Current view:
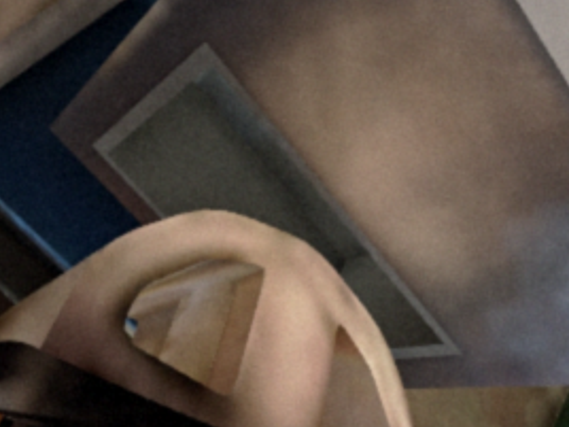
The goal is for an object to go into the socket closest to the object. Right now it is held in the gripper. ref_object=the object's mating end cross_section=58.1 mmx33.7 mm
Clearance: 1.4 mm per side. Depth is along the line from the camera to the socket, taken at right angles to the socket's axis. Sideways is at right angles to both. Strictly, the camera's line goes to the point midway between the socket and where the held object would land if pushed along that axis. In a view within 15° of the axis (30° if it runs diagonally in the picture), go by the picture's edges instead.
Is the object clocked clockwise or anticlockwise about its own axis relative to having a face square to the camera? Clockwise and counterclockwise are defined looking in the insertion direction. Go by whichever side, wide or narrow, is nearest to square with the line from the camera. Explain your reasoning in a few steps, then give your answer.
Across its leading end, its midline runs from [200, 248] to [280, 305]
Square to the camera, that would run from [189, 261] to [294, 294]
So it's rolled about 32° clockwise
So: Clockwise
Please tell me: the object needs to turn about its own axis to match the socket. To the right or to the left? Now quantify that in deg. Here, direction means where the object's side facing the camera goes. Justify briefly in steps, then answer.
Across its leading end, its midline runs from [200, 248] to [280, 305]
Matched to the socket, that would run from [200, 248] to [280, 305]
So it's rolled about 0°
So: 0°
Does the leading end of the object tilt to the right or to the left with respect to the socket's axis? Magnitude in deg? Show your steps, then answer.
Leading end at [241, 278]
20 mm back along its center line: [207, 391]
If it were straight, that would be at [177, 376]
The difference has a component of 32.9 px to the right
At about 6.84 px/mm, that's 32.9 / 6.84 = 4.8 mm
Its back end leans asin(4.8 / 20) = 14° that way, so its leading end points to the left
So: Left, 14°
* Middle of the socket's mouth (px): [265, 243]
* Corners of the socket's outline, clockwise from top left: [106, 153], [212, 64], [444, 343], [299, 357]
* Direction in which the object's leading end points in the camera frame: [0.24, -0.73, 0.64]
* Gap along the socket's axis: 9.3 mm
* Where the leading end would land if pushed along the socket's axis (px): [265, 241]
